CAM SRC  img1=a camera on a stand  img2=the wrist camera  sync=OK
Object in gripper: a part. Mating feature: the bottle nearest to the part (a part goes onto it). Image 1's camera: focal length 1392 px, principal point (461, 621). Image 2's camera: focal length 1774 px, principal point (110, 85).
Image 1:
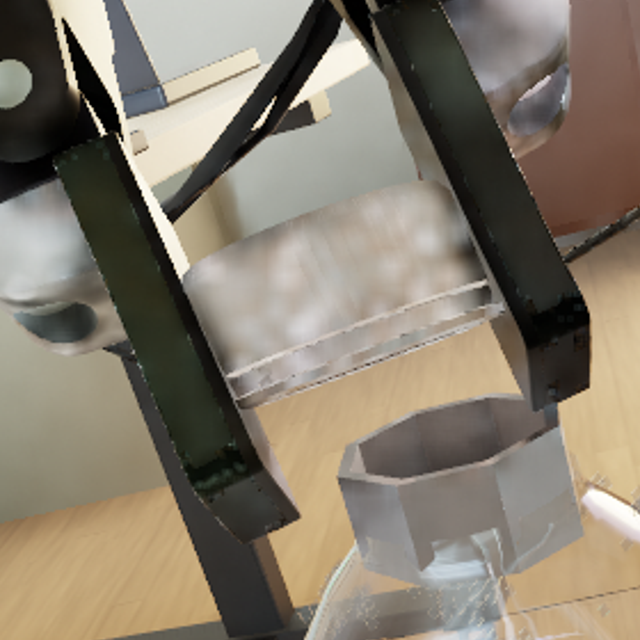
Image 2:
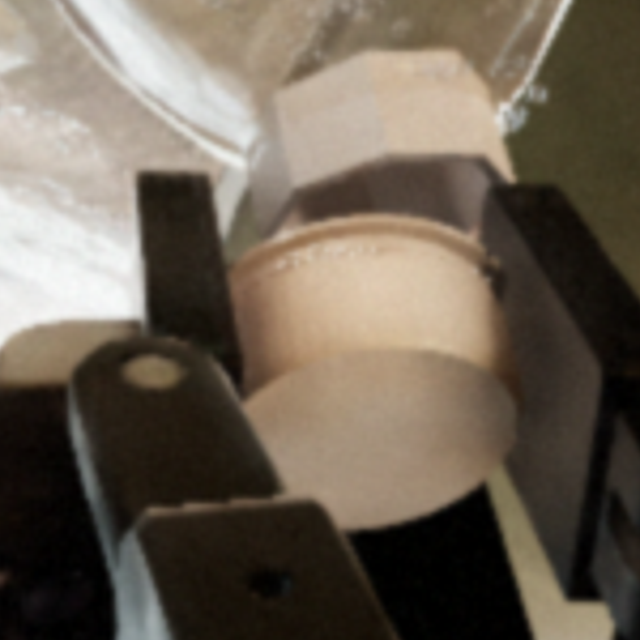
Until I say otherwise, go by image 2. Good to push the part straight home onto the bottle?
No. Swing the part's rear end 16° to the far side, pivoting on its leading end. Shift the part 0.0061 m right. Then push it straight on.
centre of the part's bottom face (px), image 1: (370, 365)
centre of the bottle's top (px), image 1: (447, 435)
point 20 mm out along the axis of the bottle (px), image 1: (397, 245)
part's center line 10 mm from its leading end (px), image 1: (333, 267)
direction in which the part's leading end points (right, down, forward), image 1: [0.35, 0.92, 0.17]
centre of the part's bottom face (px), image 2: (346, 323)
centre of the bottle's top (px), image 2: (388, 215)
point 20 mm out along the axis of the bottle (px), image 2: (436, 410)
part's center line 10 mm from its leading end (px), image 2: (366, 409)
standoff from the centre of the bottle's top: 0.0099 m
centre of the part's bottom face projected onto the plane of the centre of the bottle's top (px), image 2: (325, 230)
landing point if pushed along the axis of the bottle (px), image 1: (396, 457)
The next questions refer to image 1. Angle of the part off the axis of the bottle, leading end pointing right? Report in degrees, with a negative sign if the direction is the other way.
5
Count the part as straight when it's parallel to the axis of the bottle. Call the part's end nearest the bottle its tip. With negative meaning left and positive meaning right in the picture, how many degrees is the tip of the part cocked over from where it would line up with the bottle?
5°
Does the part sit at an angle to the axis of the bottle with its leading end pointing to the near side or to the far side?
near side
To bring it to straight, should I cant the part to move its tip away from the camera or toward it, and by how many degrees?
Tip away from the camera, 15°
